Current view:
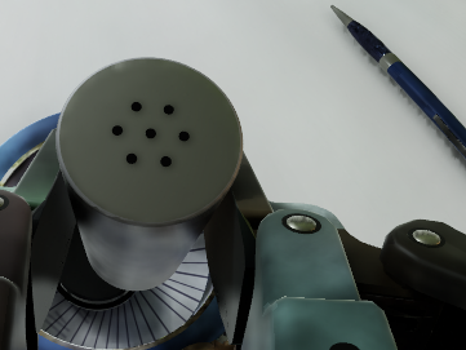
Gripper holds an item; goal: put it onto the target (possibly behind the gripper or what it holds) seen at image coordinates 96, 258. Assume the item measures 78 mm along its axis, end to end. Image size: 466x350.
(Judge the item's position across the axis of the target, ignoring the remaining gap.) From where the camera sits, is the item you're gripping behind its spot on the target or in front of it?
Behind
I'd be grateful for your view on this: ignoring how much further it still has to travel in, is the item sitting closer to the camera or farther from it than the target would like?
farther
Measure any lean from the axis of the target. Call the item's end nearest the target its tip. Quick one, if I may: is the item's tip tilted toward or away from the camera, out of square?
Away
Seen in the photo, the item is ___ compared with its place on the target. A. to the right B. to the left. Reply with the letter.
A
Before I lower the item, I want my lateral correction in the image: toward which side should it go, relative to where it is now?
The left.
